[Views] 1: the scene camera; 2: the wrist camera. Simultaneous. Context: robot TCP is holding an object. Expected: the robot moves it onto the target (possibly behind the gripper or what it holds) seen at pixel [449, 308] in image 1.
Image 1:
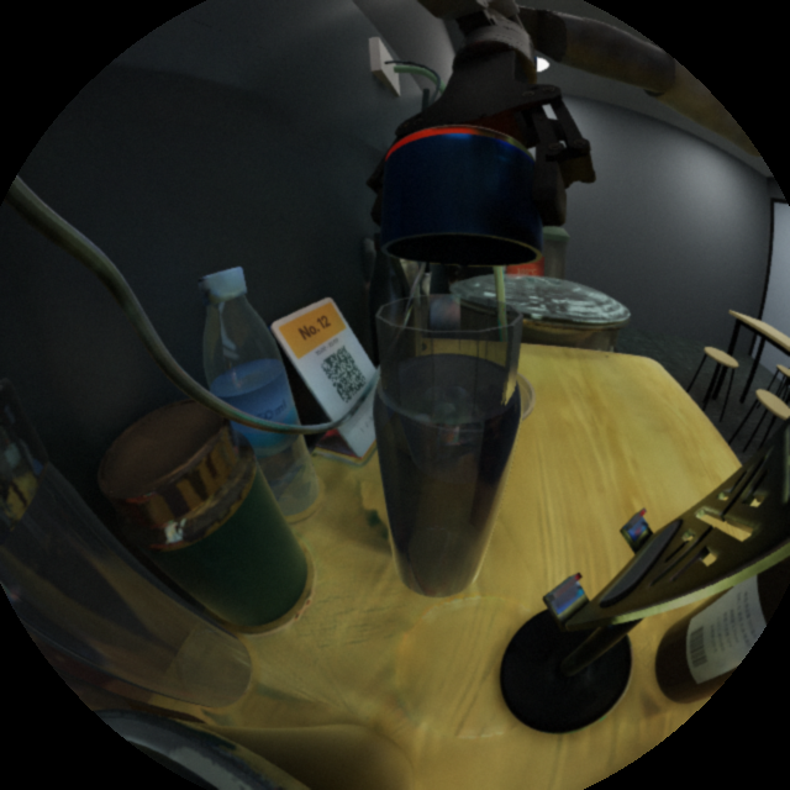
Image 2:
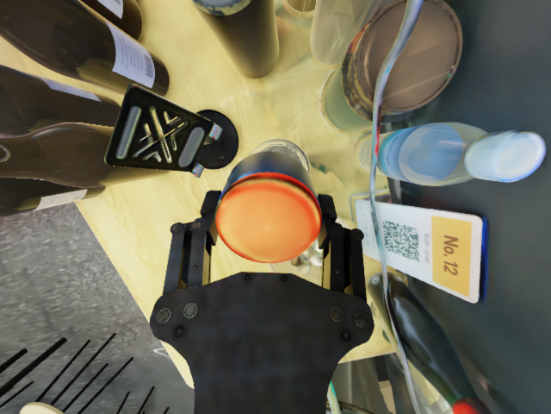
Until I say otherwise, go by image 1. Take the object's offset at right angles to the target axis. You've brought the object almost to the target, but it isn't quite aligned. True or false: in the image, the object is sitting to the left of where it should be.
False

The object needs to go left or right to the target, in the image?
Left

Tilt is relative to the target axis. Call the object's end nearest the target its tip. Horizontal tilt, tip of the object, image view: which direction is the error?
Left

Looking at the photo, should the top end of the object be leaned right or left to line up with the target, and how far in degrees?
Left, 2°

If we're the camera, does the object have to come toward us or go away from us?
toward us

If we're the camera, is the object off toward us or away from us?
away from us

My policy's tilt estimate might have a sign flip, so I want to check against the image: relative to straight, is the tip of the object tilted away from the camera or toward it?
The tip is tilted toward the camera.
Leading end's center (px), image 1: (461, 253)
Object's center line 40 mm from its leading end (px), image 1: (460, 164)
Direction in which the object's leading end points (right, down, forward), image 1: [-0.02, 0.96, 0.27]
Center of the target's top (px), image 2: (274, 177)
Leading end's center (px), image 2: (269, 193)
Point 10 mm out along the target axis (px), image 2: (273, 179)
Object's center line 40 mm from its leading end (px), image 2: (268, 225)
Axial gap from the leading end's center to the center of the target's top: 21.0 mm
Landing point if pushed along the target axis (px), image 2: (272, 188)
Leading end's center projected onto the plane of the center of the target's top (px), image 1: (461, 304)
